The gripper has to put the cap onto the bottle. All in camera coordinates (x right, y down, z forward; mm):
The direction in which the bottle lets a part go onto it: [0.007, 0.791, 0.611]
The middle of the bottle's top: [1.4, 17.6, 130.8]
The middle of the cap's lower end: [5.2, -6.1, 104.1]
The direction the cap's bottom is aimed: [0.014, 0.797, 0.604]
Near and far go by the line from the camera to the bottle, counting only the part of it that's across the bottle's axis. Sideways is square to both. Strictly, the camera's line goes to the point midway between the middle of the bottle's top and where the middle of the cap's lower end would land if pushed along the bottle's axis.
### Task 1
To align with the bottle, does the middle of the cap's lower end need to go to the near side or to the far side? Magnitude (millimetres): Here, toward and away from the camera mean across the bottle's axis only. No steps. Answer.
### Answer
far side, 6.5 mm

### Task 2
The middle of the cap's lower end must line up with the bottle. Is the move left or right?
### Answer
left

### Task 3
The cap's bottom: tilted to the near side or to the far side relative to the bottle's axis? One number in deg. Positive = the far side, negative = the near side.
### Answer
-1
